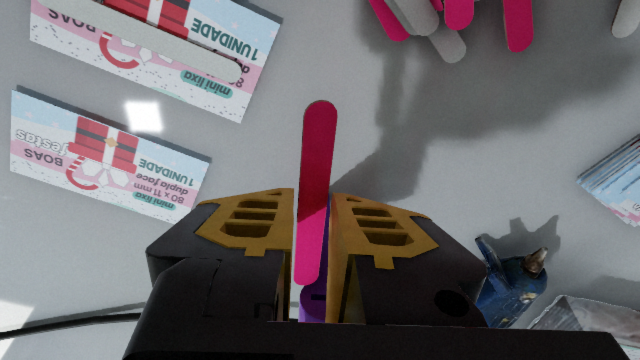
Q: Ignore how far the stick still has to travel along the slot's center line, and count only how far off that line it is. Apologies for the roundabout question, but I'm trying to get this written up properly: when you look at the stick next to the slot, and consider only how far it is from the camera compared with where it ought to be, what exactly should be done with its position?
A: Move it closer to the camera

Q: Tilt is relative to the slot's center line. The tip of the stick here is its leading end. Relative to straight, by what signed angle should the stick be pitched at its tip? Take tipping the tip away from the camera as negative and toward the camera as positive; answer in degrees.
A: -2°

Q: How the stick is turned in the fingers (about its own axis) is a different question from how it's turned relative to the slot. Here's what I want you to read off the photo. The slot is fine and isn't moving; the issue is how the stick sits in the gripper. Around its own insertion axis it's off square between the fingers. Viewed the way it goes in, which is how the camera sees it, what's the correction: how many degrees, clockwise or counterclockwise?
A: 12 degrees clockwise

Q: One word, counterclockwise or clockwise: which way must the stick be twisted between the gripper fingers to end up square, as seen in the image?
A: clockwise

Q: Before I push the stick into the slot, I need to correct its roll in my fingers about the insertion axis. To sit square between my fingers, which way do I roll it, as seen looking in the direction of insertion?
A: Clockwise

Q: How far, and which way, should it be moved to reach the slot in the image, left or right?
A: 8.9 mm right

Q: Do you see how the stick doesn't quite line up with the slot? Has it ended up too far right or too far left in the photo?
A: It's ended up too far left.

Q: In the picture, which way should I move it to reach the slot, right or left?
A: right

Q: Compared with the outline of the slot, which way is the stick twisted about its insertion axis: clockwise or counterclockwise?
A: It's twisted counterclockwise.
